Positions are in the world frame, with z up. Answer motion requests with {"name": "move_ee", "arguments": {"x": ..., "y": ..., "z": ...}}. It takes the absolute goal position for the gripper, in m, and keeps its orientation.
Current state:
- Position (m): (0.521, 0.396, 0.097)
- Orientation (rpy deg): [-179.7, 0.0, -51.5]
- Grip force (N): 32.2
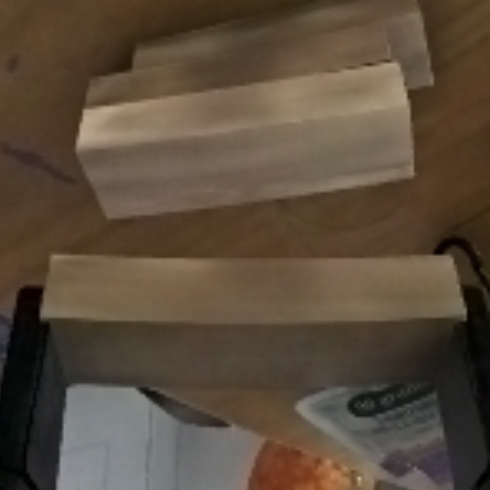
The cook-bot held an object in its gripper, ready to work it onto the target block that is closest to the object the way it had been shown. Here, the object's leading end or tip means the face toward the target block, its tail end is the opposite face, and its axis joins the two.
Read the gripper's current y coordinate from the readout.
0.396 m

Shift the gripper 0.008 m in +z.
{"name": "move_ee", "arguments": {"x": 0.521, "y": 0.396, "z": 0.105}}

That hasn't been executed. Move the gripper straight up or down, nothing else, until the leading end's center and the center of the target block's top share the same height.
{"name": "move_ee", "arguments": {"x": 0.521, "y": 0.396, "z": 0.062}}
